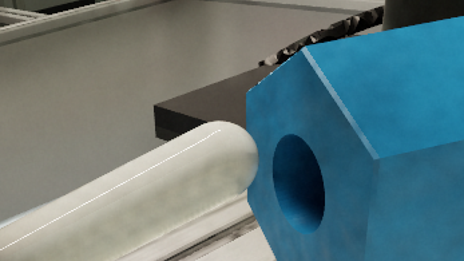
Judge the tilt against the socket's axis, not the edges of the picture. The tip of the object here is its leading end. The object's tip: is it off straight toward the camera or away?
Toward, by 16.8°.
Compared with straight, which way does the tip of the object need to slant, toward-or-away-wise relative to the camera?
Away from the camera
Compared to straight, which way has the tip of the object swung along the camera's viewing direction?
Toward the camera
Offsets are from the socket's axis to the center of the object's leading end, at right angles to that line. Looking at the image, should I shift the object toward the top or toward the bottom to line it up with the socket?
Shift it toward the bottom of the image.
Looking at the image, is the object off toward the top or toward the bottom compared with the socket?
It's off toward the top of the image.
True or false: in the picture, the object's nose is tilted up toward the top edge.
True
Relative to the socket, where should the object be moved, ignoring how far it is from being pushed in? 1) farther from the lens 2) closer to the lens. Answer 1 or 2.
1
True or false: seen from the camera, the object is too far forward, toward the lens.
True
